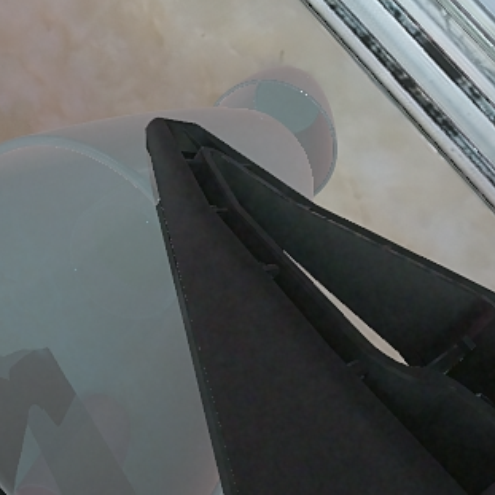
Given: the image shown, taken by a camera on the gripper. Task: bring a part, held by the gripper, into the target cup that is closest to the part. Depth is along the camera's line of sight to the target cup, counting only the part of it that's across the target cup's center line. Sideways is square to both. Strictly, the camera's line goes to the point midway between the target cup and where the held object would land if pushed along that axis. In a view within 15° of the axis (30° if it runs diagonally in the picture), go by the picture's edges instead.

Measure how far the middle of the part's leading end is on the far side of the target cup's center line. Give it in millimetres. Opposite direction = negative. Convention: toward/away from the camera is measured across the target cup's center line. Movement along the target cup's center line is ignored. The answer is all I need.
-14.5
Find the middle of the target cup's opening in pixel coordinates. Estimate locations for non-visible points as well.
x=267, y=145
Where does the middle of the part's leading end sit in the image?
x=244, y=176
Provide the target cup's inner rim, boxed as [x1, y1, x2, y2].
[207, 84, 332, 206]
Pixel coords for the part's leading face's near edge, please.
x=272, y=116
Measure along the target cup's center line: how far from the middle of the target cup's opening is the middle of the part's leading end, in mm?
Can't tell exactly from this far: about 60 to 89 mm. A closer look would settle it.
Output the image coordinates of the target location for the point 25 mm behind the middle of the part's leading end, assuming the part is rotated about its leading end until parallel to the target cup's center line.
x=231, y=203
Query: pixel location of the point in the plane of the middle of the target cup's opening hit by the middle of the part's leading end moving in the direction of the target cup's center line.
x=271, y=121
